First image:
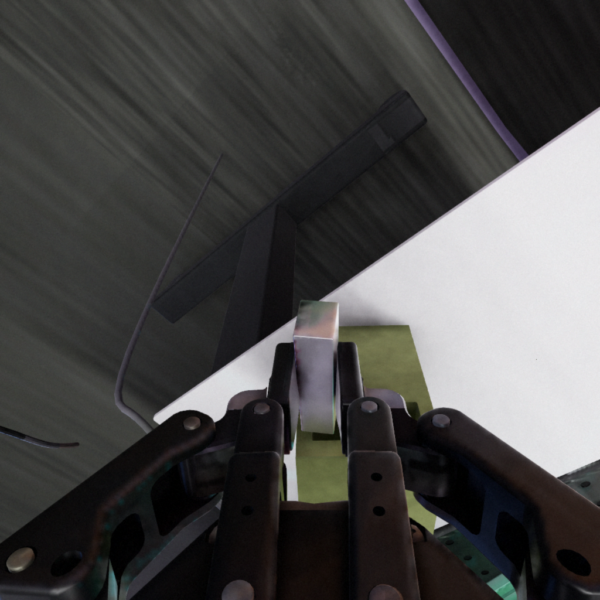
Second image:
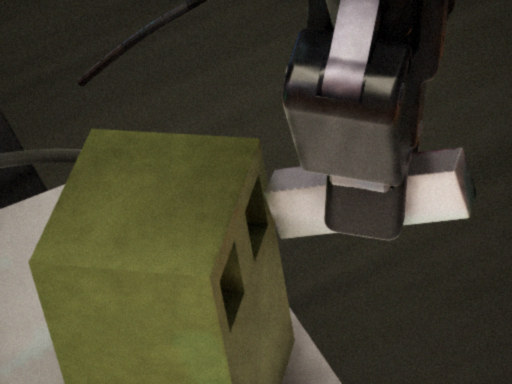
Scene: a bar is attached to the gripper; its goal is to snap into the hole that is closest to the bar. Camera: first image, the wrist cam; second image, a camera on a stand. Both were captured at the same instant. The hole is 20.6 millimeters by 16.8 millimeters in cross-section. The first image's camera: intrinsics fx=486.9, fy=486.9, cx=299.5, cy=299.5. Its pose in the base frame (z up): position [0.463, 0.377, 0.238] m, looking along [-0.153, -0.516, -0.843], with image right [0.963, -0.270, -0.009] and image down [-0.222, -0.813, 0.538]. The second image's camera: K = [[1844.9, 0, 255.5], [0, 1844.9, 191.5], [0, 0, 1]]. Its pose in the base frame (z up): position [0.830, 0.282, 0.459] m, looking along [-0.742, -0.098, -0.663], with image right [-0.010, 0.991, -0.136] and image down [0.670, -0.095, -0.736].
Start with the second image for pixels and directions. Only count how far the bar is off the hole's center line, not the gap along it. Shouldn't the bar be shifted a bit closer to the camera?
Yes
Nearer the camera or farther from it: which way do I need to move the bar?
Nearer the camera.
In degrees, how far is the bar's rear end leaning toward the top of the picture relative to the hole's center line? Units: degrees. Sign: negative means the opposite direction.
10
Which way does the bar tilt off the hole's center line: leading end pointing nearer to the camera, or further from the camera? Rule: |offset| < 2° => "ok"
Further
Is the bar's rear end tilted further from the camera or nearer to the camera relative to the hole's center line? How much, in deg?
Nearer, 9°
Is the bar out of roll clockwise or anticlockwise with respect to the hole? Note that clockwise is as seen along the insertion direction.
Clockwise
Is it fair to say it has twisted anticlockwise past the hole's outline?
No
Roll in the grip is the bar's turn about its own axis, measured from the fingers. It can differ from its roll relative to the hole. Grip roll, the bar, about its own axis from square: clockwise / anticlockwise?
Clockwise
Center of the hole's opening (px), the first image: [331, 420]
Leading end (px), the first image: [320, 415]
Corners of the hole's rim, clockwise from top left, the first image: [311, 403], [350, 402], [353, 440], [311, 440]
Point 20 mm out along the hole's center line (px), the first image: [331, 384]
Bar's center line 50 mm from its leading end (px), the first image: [316, 335]
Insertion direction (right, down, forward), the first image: [0.04, 0.84, 0.54]
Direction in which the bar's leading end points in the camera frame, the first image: [0.05, 0.70, 0.71]
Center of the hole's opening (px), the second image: [256, 218]
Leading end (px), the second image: [276, 204]
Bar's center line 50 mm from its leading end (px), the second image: [438, 185]
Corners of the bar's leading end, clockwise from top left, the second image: [274, 169], [291, 215], [279, 240], [262, 193]
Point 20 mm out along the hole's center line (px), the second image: [322, 222]
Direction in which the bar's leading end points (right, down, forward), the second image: [-0.91, 0.11, 0.40]
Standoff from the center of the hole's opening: 5.2 mm
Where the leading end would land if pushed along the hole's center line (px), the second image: [259, 203]
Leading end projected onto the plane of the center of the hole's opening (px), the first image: [320, 424]
